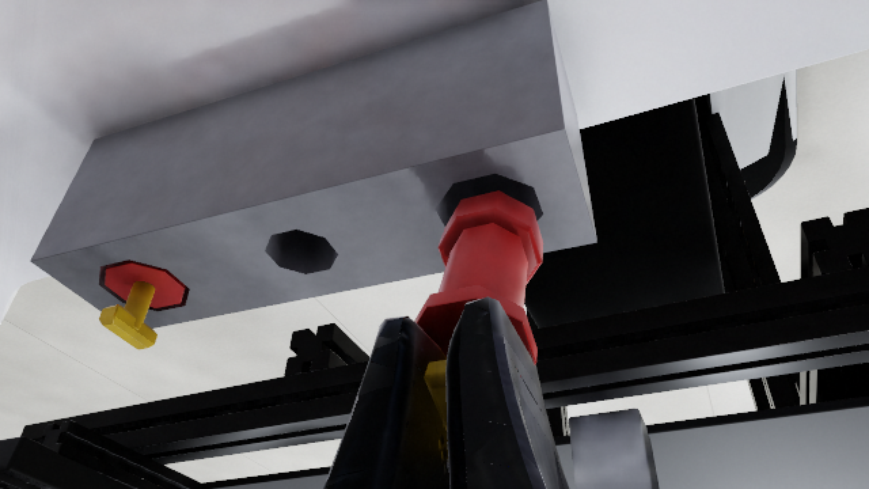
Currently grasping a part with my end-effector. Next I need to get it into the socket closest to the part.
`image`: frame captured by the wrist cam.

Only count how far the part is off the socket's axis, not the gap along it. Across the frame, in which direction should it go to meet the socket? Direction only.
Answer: left

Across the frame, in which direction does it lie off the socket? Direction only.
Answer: right

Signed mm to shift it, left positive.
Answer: 0.8 mm

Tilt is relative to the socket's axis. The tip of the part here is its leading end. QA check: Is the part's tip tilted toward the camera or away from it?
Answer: The tip is tilted 23° away from the camera.

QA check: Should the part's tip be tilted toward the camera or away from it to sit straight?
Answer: The tip should be tilted 23° toward the camera.

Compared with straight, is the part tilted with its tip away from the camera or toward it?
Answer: It's tilted with its tip away from the camera.

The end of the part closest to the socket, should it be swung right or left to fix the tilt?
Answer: It should be swung left.

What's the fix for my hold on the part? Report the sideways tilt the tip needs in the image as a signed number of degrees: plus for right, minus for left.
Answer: -6°

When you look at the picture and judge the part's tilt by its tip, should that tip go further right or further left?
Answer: The tip should go further left.
